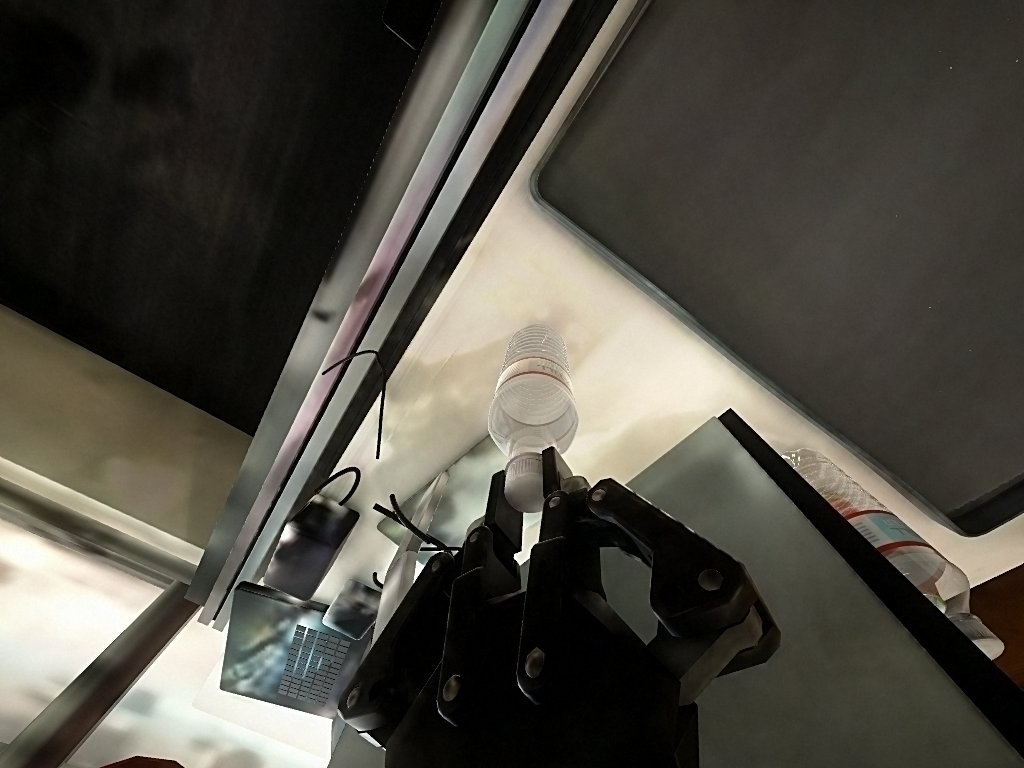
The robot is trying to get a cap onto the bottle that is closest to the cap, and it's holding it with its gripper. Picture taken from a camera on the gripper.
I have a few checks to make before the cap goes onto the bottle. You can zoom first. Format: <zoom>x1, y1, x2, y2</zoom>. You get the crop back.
<zoom>480, 420, 580, 520</zoom>
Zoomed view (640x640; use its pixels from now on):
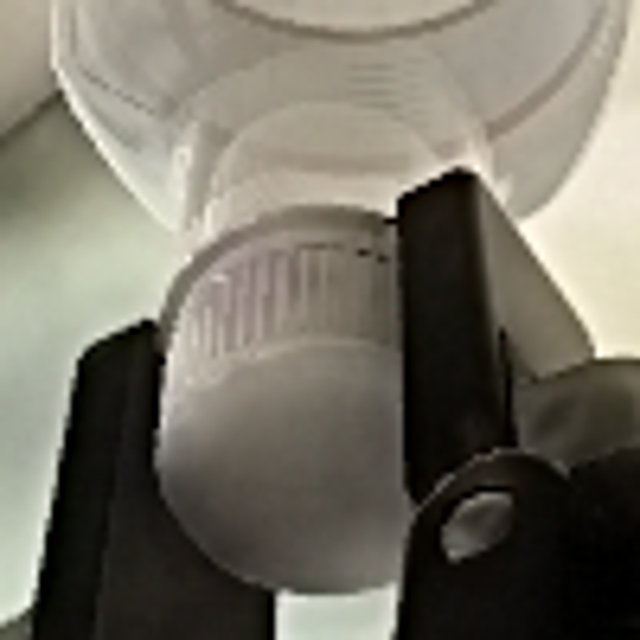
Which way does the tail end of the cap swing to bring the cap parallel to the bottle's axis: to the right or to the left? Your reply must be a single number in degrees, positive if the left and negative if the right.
+1
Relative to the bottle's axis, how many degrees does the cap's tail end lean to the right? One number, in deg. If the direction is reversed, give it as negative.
+1
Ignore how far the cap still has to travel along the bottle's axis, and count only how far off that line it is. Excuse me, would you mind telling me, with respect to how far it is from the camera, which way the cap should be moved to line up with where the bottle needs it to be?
Farther from the camera
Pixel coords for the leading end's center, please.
(324, 337)
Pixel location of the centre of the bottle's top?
(324, 294)
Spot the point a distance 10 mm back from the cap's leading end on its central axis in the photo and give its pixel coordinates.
(323, 420)
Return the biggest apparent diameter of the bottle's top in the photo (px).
256 px
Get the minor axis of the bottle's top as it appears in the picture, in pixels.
204 px
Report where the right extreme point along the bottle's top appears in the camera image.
(453, 302)
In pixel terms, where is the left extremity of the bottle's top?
(195, 286)
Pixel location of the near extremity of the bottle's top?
(329, 187)
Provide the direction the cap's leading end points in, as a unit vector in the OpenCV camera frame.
[0.05, -0.43, 0.90]
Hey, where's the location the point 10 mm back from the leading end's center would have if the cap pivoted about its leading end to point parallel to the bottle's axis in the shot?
(320, 420)
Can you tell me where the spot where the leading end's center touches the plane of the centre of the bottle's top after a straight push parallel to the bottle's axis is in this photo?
(327, 259)
